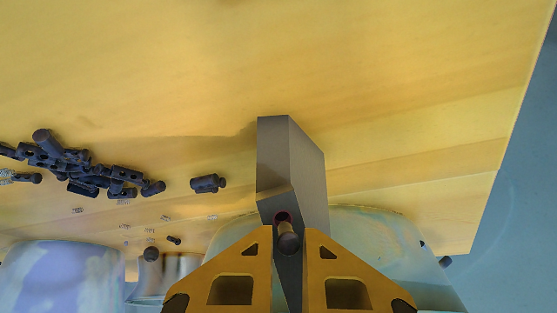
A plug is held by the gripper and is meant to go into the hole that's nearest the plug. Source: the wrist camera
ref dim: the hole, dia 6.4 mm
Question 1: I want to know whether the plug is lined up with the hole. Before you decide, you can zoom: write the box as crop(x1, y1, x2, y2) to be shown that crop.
crop(230, 170, 330, 270)
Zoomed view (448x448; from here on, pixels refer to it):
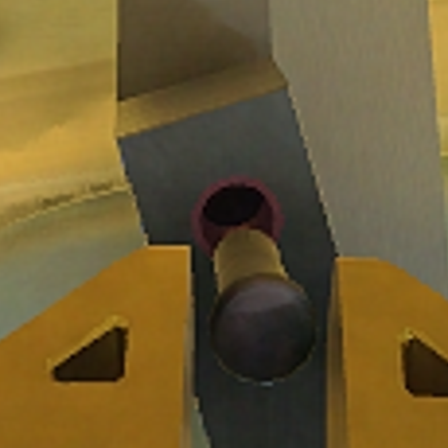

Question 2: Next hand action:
It's lined up and straight, so push it straight in.

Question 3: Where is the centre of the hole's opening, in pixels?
(237, 221)

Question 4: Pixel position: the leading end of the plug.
(245, 259)

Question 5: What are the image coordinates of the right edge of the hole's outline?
(274, 220)

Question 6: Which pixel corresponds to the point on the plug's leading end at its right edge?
(279, 258)

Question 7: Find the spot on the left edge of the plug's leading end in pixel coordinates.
(212, 259)

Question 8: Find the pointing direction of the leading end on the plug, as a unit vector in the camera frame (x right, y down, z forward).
[-0.06, -0.09, 0.99]

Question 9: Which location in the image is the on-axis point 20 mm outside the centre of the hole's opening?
(255, 289)

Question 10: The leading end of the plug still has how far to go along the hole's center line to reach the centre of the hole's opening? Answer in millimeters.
Can't tell exactly when looking along the axis: probably 8 to 22 mm. A side view would settle it.

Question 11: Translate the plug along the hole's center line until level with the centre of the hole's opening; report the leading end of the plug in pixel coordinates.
(235, 218)
